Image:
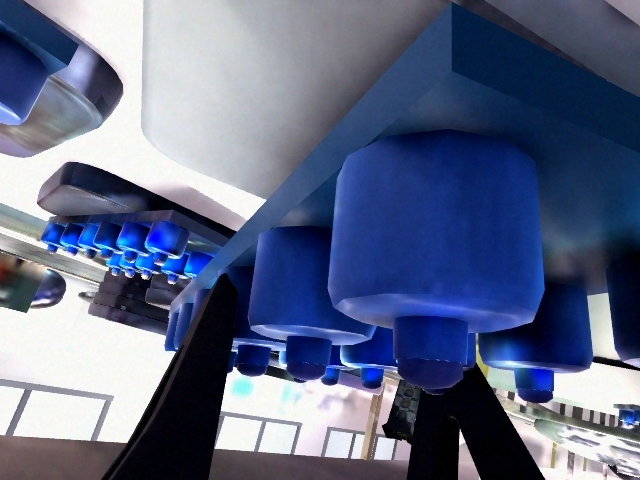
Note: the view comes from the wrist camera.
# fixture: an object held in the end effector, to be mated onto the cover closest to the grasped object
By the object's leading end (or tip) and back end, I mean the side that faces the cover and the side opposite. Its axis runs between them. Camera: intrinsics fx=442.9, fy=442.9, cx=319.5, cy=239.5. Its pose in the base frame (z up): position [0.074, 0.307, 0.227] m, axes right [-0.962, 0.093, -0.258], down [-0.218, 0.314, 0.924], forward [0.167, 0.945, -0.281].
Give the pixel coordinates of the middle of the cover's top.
(357, 162)
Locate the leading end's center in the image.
(330, 280)
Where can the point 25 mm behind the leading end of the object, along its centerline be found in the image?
(322, 379)
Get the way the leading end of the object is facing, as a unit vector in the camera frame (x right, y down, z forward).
[0.09, -0.95, 0.31]
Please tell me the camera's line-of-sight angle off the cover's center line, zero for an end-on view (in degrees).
63°
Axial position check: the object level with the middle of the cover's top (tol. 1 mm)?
No
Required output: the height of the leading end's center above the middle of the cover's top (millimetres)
31.9 mm
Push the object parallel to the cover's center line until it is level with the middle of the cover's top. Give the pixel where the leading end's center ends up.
(359, 173)
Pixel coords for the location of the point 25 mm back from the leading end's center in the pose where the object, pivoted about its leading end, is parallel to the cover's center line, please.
(305, 376)
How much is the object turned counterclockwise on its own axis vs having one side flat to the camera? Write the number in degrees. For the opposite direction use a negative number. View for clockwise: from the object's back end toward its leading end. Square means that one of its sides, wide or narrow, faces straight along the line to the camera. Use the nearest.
-25
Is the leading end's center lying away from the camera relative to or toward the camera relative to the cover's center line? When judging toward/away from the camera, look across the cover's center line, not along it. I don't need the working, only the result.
Away
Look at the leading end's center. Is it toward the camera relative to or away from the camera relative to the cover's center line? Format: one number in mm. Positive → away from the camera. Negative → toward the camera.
6.4
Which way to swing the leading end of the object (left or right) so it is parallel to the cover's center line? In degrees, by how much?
Right, 10°
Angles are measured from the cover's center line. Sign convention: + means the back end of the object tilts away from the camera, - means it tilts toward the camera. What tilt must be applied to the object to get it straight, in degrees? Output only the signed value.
+2
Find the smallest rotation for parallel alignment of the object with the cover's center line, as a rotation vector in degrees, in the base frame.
[-1, 10, 0]
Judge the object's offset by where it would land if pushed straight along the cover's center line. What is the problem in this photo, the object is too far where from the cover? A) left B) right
B
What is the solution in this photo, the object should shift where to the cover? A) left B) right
A
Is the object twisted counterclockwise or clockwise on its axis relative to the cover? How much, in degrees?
Clockwise, 1°
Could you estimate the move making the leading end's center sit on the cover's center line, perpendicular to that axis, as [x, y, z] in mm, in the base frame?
[0.4, -6.5, 0.0]
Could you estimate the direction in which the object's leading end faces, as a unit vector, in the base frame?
[0.17, 0.01, -0.99]
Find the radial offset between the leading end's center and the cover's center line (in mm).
6.5 mm
